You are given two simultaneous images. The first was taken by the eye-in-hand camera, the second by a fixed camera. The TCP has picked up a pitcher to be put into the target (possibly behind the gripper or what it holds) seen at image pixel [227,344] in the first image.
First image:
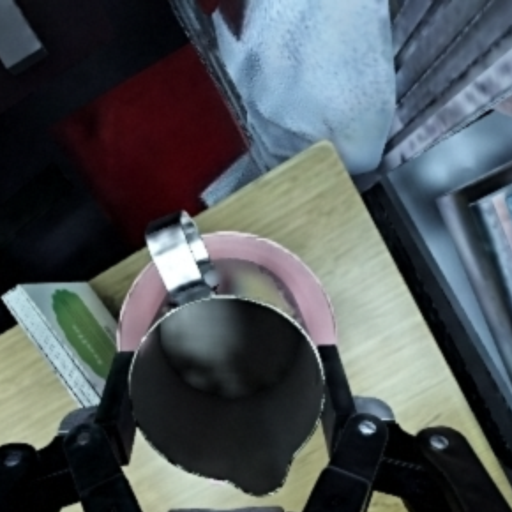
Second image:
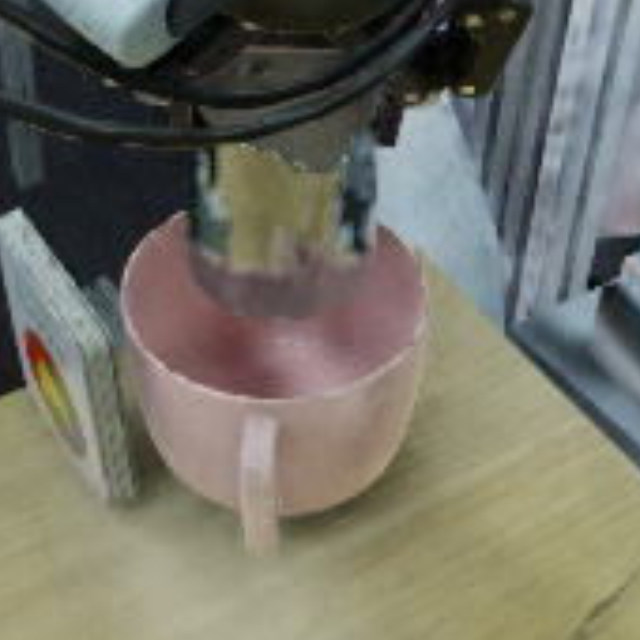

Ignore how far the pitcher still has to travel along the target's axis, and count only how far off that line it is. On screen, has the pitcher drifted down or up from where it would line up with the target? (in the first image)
Up
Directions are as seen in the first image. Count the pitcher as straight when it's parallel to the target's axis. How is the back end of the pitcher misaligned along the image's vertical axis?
Tilted down
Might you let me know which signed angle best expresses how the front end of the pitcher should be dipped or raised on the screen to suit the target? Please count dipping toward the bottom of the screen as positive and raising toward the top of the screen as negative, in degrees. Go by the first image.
+8°
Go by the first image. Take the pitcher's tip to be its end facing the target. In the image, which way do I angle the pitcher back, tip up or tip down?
Tip down
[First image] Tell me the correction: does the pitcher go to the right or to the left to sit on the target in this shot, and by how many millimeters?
To the left, 2 millimeters
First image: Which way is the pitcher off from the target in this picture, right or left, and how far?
Right, 2 mm
